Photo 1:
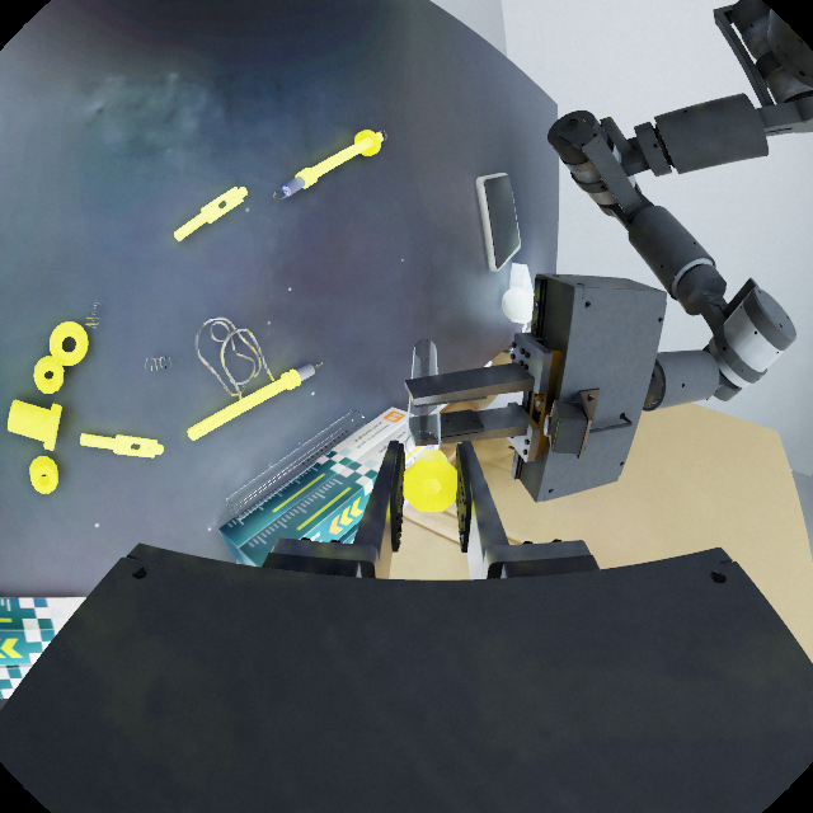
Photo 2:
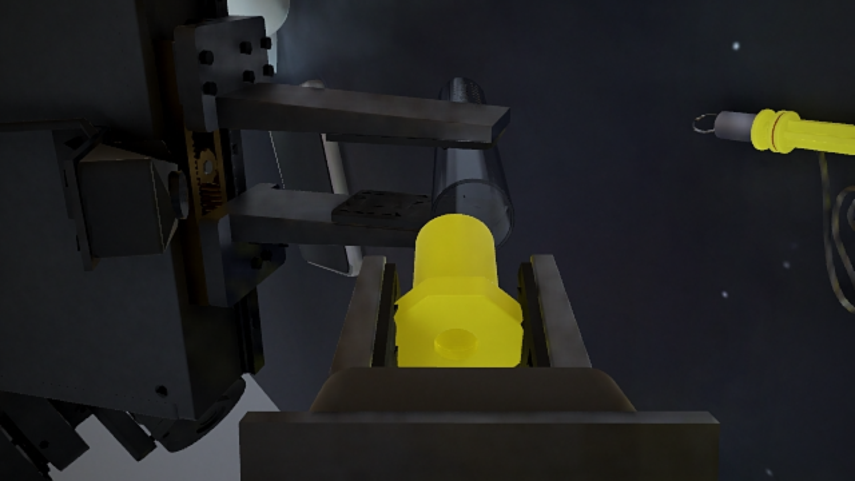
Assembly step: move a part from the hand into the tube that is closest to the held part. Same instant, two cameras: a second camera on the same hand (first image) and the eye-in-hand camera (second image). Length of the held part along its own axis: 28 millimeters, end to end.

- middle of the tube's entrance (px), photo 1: [423, 446]
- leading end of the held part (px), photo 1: [431, 463]
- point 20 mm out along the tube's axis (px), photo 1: [422, 470]
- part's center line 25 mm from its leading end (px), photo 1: [431, 484]
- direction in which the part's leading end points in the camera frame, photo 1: [0.06, -0.20, 0.98]
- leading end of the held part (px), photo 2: [454, 244]
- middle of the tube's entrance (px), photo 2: [472, 219]
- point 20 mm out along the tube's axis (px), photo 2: [475, 253]
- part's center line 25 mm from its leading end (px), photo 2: [456, 331]
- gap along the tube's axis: 15 mm
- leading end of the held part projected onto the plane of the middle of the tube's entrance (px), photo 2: [454, 220]
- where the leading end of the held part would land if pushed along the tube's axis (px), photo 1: [430, 446]

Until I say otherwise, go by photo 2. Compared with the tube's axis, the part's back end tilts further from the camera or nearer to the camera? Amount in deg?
further, 17 degrees

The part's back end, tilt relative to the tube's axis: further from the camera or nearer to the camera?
further

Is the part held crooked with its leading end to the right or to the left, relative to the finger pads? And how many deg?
0 degrees

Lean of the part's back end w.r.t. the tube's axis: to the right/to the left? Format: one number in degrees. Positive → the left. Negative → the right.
+1

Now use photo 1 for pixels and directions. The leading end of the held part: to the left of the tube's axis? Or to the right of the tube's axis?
right

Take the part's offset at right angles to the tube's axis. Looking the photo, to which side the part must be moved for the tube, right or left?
Left
